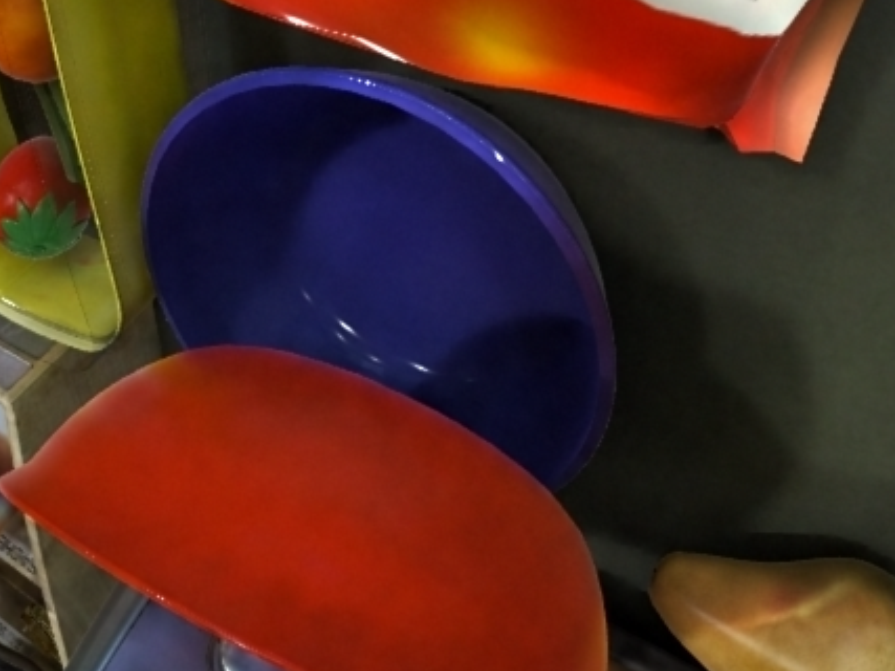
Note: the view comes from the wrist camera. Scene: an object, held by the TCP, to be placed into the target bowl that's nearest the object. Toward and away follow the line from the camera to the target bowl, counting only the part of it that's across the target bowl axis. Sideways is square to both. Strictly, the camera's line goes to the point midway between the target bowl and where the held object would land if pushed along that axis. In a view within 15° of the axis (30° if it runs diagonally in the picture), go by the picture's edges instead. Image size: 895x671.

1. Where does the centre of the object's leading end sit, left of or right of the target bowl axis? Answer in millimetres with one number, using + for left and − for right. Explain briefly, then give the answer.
Leading end at (385, 454), target bowl at (343, 333)
Gap along the axis ≈ 26.9 mm
Pushed straight in, it lands at (435, 380)
Its miss has a component of 102.0 px right
Scale that way ≈ 3.93 px/mm
Offset = 102.0 / 3.93 = 26.0 mm
So: -26.0
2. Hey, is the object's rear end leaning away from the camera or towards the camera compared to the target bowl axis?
away
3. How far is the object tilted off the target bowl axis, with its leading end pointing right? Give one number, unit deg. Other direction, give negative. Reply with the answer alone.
-9
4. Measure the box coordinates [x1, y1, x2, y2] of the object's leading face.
[211, 339, 574, 542]
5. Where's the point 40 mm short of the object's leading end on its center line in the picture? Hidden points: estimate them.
(306, 612)
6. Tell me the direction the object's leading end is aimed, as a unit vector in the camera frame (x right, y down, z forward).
[0.43, -0.86, 0.28]
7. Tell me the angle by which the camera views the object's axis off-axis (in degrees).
75 degrees
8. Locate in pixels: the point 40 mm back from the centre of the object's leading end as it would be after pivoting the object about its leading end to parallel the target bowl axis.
(293, 591)
